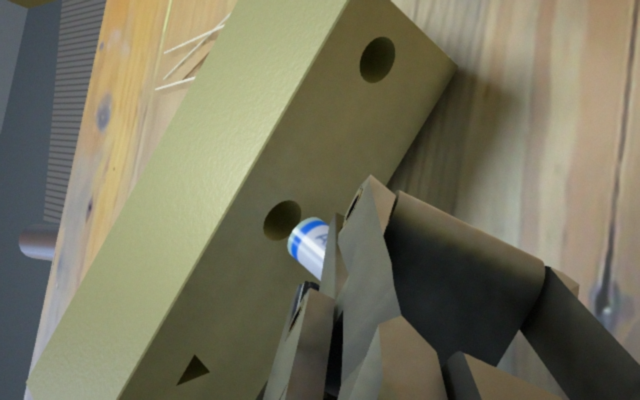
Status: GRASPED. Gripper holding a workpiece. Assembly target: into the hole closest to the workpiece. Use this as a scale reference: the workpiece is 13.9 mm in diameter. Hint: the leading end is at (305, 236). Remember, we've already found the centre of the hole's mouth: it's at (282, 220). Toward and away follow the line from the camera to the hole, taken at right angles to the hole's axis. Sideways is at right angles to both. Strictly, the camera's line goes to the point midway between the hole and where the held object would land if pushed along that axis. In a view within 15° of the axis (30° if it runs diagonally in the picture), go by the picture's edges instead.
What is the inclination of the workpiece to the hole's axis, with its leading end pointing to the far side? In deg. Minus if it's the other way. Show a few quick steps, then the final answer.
If it were straight, the workpiece would be seen about 50° from end-on
It's seen about 51° from end-on
Its back end leans 51 - 50 = 1° to the far side, so its leading end points to the near side
=> -1
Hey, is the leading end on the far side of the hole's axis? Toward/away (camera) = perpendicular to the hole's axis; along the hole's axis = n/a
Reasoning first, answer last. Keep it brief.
Leading end at (305, 236), hole at (282, 220)
Gap along the axis ≈ 14.3 mm
Pushed straight in, it lands at (278, 214)
Its miss has a component of 6.8 px to the near side
Scale that way ≈ 2.13 px/mm
Offset = 6.8 / 2.13 = 3.2 mm
=> No
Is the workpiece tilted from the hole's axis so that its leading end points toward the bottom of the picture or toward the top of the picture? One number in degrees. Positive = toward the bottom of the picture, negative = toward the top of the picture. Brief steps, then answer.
Leading end at (305, 236)
10 mm back along its center line: (325, 253)
If it were straight, that would be at (325, 253)
The difference has a component of 0.1 px toward the bottom of the picture
At about 3.43 px/mm, that's 0.1 / 3.43 = 0.0 mm
Its back end leans asin(0.0 / 10) = 0° that way
=> 0
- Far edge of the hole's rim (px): (294, 230)
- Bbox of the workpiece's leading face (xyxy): [286, 216, 323, 256]
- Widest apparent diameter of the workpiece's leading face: 46 px
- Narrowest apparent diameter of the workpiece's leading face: 29 px
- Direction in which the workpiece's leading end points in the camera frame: [-0.61, -0.46, 0.65]
